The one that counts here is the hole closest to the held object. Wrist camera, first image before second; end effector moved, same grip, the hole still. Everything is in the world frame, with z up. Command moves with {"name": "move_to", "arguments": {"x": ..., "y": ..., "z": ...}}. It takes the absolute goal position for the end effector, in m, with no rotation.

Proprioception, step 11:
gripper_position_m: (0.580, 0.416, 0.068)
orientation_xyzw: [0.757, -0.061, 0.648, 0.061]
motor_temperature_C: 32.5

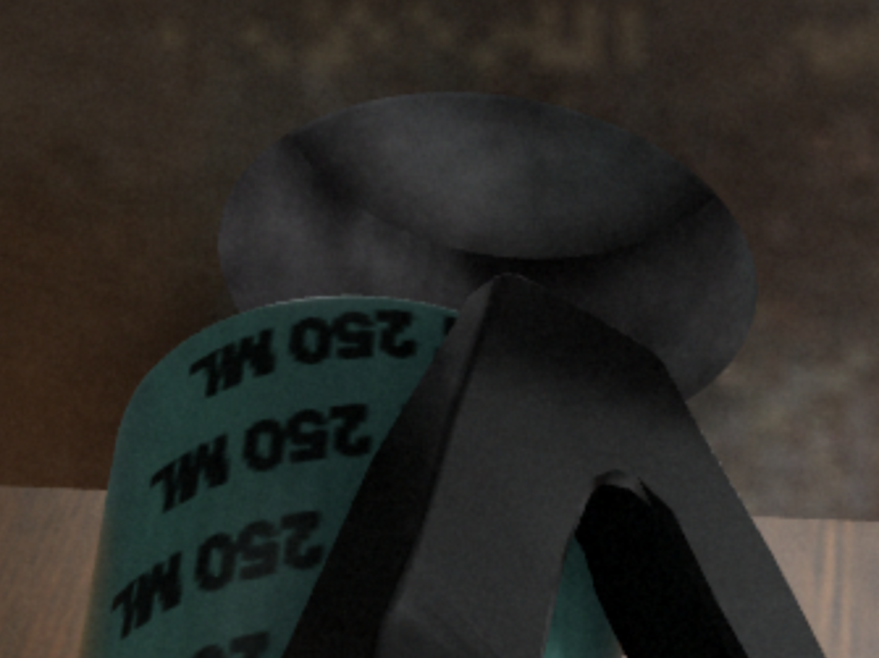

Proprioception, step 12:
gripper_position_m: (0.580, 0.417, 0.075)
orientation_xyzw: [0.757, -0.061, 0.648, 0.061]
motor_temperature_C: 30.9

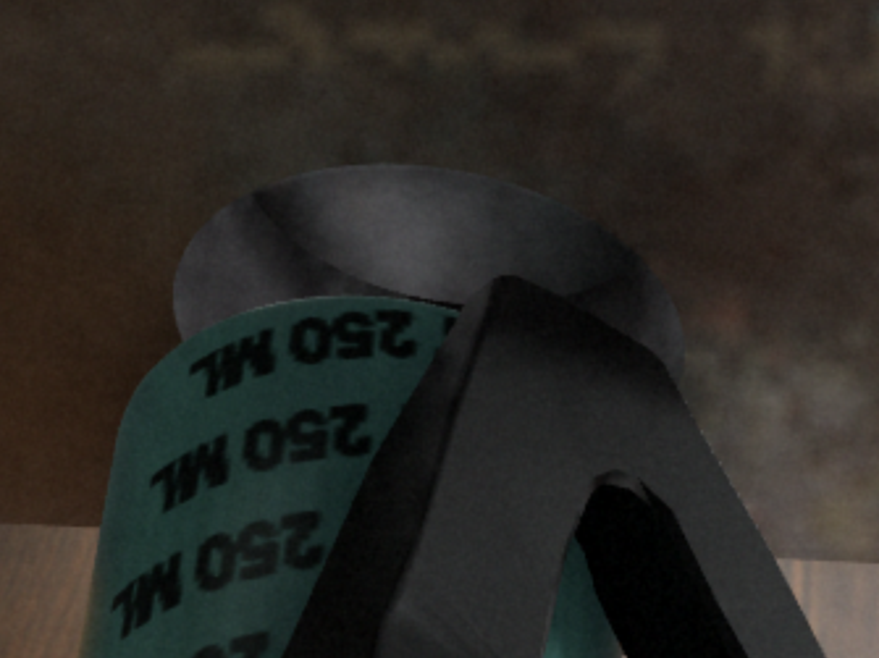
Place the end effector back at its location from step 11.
{"name": "move_to", "arguments": {"x": 0.580, "y": 0.416, "z": 0.068}}
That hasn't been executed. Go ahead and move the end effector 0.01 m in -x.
{"name": "move_to", "arguments": {"x": 0.570, "y": 0.417, "z": 0.075}}
